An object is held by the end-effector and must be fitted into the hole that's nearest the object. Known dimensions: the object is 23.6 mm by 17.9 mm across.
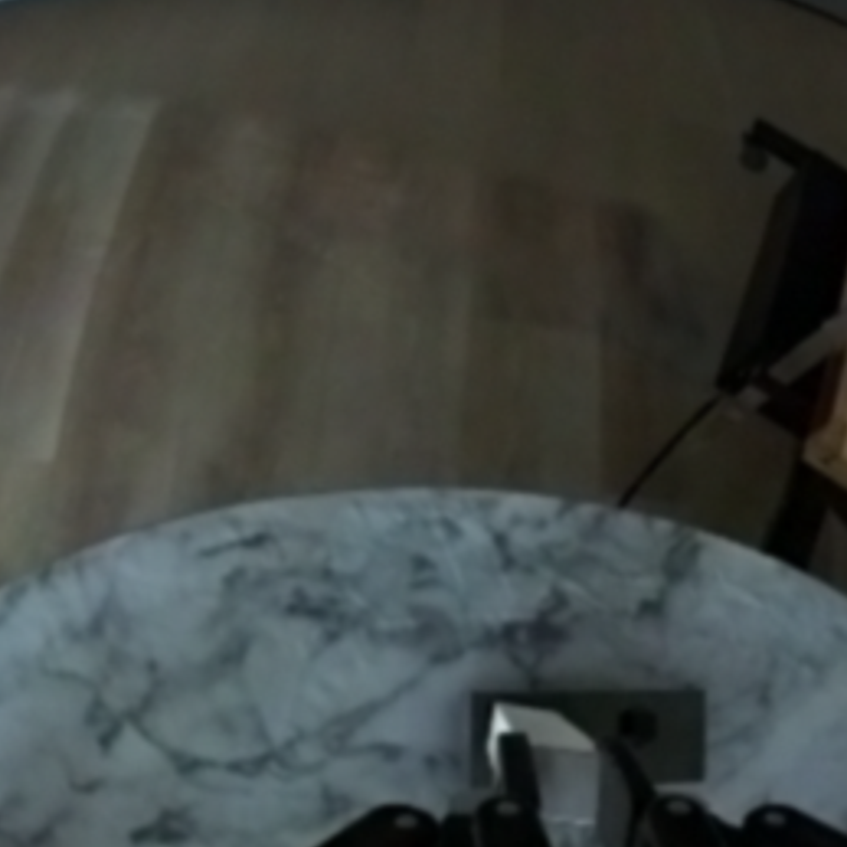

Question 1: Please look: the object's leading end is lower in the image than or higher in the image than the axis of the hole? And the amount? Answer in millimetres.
0 mm
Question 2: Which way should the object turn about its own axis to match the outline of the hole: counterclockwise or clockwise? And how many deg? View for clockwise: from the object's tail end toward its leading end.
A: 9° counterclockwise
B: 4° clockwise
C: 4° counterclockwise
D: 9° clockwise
A
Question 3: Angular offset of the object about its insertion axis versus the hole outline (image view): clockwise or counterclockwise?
clockwise
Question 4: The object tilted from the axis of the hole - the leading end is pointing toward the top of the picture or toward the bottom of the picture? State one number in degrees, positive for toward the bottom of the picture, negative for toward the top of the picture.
-5
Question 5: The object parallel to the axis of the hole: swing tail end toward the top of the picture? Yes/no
Yes
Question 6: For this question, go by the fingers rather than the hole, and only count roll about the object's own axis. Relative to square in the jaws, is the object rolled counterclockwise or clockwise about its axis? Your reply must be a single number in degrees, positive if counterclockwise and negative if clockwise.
-7
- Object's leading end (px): (521, 730)
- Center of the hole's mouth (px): (519, 728)
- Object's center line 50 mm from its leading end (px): (538, 753)
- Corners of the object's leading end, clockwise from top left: (495, 701), (556, 711), (548, 758), (486, 749)
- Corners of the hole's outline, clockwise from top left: (487, 704), (550, 703), (549, 752), (487, 753)
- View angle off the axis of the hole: 12°
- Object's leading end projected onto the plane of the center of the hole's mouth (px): (518, 729)
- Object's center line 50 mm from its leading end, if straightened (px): (554, 740)
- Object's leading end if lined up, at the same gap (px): (522, 729)
